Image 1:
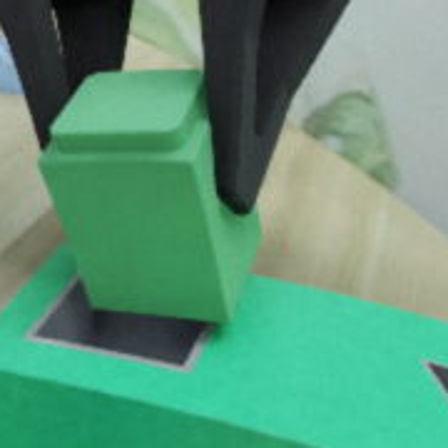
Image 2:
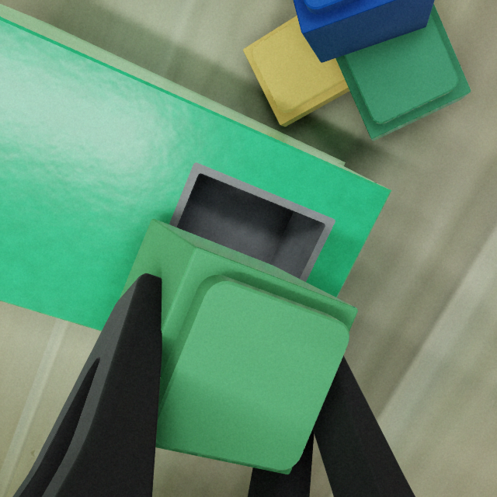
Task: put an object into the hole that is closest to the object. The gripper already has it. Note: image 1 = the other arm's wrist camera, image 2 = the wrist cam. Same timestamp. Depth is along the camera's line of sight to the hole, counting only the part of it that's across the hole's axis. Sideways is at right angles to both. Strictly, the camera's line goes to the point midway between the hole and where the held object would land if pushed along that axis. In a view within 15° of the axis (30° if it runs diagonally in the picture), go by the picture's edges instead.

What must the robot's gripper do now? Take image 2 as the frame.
Tilt the object's rear end 13° left and 6° away from the camera, pivoting on its leading end. Twist it 2° counterclockwise, as seen from its rear end. Move the object 13.3 mm right and 6.0 mm towards the camera. Then guide it straight in.
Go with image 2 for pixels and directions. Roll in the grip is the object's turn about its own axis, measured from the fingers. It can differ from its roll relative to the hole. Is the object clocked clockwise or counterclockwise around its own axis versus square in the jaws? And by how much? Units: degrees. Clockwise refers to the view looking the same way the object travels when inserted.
0°
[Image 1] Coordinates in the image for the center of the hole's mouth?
(131, 312)
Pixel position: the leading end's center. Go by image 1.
(179, 272)
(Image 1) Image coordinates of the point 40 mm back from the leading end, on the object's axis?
(132, 112)
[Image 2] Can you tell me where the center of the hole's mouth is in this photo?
(236, 261)
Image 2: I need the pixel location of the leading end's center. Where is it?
(189, 305)
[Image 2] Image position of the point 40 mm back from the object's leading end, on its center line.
(250, 374)
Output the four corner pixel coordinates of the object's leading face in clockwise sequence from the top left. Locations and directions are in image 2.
(151, 217), (272, 265), (223, 385), (97, 350)
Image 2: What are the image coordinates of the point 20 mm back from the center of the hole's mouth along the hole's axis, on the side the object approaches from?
(250, 295)
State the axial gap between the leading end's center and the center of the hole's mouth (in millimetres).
5.0 mm
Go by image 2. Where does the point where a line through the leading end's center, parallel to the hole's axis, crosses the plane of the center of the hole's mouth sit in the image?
(188, 297)
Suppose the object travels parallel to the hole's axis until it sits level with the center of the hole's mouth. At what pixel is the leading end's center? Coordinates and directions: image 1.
(180, 292)
